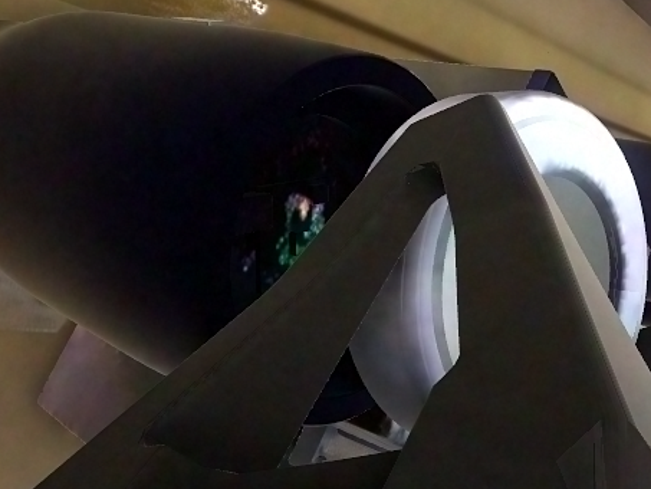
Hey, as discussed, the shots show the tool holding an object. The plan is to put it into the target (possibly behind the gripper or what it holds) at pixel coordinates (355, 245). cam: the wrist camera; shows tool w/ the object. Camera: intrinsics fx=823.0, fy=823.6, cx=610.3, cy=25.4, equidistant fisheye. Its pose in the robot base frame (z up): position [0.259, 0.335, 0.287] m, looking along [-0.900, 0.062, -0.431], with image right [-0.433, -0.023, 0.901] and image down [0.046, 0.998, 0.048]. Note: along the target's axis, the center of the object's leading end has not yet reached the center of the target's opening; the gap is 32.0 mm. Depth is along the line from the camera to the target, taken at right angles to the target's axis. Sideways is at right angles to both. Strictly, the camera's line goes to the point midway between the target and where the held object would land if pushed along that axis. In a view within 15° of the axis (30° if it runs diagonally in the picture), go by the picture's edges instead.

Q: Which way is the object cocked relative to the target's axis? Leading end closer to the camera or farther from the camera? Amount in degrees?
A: 10.8° farther

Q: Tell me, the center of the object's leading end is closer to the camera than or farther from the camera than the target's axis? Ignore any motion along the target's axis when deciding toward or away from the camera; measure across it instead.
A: closer

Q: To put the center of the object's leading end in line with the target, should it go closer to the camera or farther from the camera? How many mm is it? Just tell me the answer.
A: 4.0 mm farther

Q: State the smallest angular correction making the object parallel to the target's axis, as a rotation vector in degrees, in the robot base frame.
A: [-9, -8, 0]

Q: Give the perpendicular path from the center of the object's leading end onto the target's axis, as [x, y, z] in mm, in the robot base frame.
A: [-3.1, 2.8, 0.0]

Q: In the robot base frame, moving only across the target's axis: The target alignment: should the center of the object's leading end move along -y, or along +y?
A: +y

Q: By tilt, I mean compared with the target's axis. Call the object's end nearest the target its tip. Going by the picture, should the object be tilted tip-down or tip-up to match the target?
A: tip-up

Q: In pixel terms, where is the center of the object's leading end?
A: [483, 271]

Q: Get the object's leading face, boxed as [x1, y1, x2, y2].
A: [340, 93, 588, 445]

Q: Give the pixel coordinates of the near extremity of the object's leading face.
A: [344, 238]

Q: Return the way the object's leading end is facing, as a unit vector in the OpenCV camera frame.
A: [-0.83, 0.10, 0.55]

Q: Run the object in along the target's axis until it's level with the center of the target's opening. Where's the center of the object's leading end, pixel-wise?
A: [344, 236]
